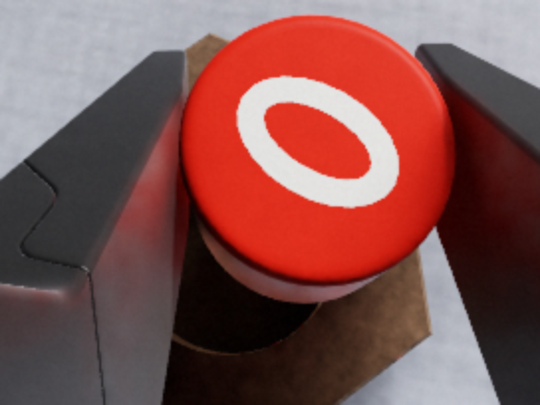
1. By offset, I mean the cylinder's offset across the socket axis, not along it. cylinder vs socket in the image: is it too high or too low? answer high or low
high
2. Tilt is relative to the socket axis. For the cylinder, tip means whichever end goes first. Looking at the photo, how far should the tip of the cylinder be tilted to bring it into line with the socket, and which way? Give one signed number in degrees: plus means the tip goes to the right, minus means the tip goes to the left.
2°
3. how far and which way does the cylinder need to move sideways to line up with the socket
9.7 mm left
